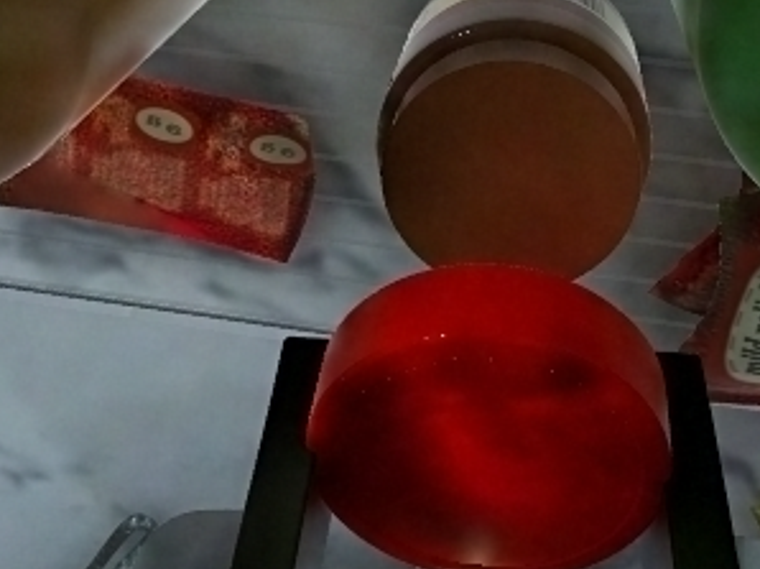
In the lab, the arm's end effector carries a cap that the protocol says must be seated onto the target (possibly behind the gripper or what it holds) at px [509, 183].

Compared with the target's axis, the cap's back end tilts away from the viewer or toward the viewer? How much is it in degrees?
away, 8 degrees
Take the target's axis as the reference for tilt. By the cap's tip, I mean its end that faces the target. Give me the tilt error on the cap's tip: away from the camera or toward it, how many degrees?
Toward the camera, 8°
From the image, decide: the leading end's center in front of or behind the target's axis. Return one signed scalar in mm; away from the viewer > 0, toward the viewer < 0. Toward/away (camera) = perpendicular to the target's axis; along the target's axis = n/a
14.1
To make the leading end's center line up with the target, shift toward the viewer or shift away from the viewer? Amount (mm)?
toward, 14.1 mm
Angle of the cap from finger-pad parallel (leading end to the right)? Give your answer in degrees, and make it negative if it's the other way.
2
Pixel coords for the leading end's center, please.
(490, 396)
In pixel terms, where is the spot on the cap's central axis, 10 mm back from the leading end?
(486, 455)
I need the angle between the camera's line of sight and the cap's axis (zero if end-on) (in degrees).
45 degrees
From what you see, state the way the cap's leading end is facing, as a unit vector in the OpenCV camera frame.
[0.11, -0.57, 0.81]
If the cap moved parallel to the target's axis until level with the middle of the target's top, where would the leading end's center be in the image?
(502, 263)
